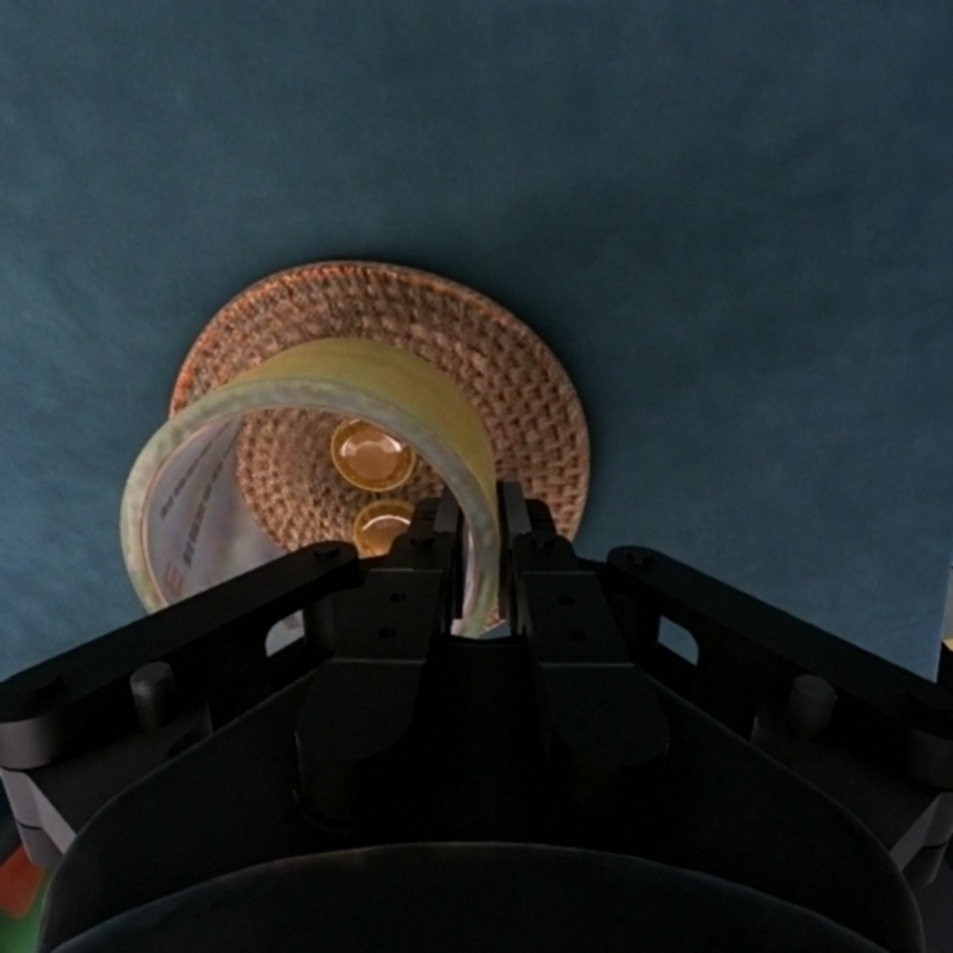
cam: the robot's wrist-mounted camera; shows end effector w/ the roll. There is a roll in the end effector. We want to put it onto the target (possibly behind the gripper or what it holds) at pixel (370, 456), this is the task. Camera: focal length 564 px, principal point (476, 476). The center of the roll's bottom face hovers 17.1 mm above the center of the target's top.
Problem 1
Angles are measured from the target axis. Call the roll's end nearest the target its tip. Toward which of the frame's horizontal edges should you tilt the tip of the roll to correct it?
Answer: Toward the top edge

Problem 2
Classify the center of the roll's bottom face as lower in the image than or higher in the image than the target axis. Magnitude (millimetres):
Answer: 0 mm

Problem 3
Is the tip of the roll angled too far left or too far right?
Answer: Too far left

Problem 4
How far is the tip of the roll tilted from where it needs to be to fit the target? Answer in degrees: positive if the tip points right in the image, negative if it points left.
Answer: -4.5°

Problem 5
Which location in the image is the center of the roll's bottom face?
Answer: (356, 477)

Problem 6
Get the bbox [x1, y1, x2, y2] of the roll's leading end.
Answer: [216, 338, 494, 593]

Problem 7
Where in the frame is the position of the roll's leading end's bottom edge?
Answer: (367, 593)

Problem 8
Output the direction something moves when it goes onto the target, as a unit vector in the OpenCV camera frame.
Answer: [0.08, -0.43, 0.90]

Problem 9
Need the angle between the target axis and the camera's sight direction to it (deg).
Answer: 28.2°

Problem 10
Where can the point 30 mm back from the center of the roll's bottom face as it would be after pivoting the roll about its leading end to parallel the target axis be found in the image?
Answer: (327, 525)

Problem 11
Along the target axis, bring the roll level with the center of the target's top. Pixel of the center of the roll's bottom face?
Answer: (370, 456)

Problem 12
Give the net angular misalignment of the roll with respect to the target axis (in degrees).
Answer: 5.2°
